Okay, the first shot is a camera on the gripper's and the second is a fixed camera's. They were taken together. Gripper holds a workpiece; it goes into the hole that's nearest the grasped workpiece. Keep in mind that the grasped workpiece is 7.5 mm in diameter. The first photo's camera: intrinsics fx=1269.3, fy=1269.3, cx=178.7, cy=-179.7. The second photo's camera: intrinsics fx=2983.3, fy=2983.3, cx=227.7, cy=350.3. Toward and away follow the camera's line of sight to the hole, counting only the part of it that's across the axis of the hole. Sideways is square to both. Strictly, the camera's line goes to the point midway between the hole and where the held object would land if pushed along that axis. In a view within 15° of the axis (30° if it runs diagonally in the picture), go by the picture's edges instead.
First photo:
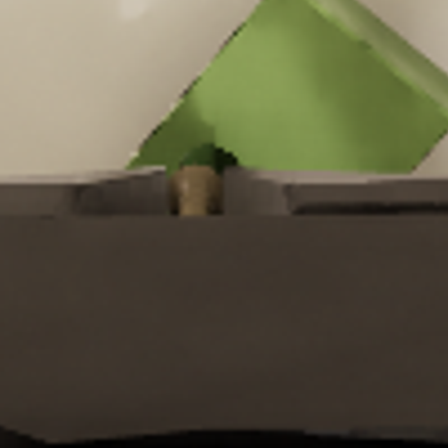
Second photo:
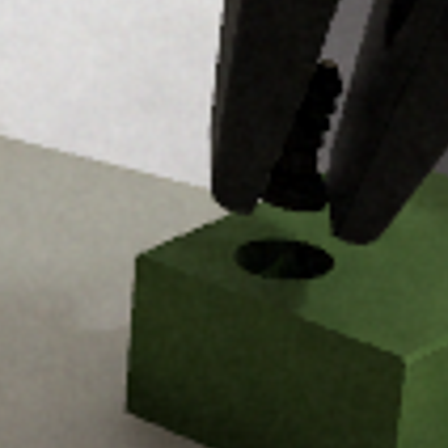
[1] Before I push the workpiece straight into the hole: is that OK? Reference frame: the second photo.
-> No. Tilt the workpiece's tail end 13° left and 4° farther from the camera, pivoting on its leading end. Move the workpiece 0.6 mm right. Then guide it straight in.
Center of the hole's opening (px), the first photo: (210, 177)
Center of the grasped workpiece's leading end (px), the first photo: (195, 193)
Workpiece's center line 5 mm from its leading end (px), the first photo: (195, 212)
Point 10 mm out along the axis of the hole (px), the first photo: (192, 208)
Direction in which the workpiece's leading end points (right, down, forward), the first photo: [0.01, -0.17, 0.99]
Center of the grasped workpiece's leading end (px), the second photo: (283, 191)
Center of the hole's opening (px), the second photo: (284, 259)
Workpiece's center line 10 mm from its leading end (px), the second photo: (321, 85)
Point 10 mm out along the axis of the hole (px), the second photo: (294, 146)
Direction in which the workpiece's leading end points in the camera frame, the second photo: [-0.30, 0.83, 0.48]
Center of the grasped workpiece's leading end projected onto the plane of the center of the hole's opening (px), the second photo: (277, 257)
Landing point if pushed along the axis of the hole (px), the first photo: (206, 175)
